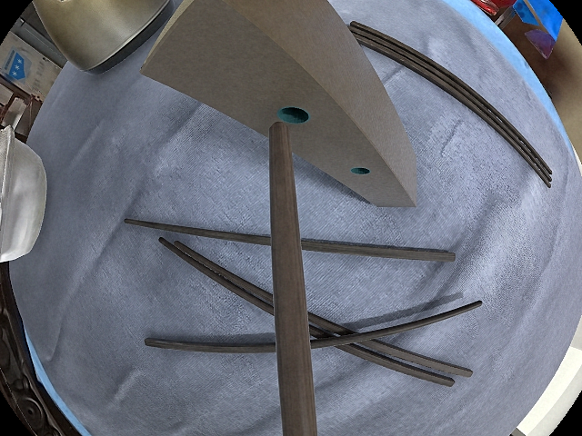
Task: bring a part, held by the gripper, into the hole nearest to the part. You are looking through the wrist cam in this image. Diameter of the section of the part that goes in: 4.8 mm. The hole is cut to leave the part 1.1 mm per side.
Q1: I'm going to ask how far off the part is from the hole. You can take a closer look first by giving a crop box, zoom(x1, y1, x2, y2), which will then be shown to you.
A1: zoom(170, 40, 350, 220)
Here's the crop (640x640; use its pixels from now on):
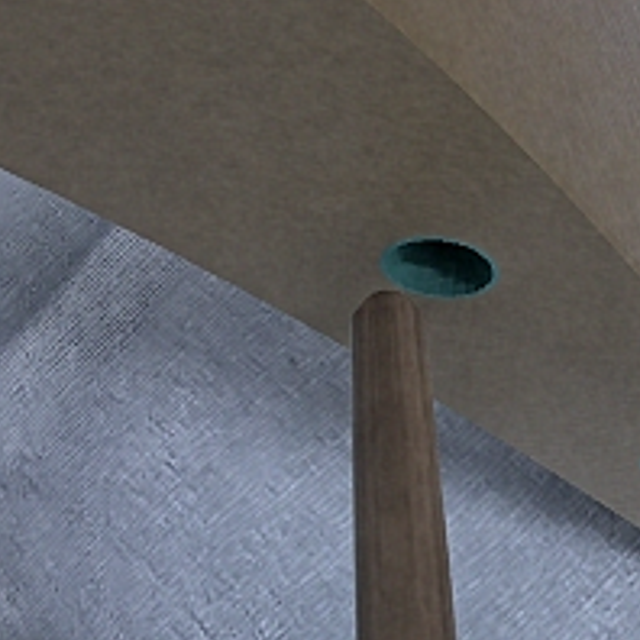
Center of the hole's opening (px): (439, 269)
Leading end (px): (386, 308)
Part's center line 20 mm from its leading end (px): (402, 582)
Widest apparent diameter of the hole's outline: 109 px
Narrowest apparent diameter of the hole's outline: 55 px
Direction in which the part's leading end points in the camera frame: [-0.07, -0.90, 0.44]
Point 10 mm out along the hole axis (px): (420, 407)
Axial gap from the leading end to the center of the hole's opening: 0.0037 m
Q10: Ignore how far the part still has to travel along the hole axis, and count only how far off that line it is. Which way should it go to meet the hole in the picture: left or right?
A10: Right
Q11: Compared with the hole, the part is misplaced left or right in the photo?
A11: Left
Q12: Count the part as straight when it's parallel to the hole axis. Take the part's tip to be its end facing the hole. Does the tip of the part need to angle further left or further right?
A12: Further right
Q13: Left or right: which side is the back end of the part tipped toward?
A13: Right
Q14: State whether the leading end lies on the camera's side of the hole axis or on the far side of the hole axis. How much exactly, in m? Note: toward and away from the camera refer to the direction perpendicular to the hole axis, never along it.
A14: Camera's side, 0.0003 m
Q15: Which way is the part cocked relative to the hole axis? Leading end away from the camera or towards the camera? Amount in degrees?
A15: Away, 21 degrees
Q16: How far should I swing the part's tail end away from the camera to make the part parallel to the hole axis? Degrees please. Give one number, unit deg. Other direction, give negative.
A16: 21
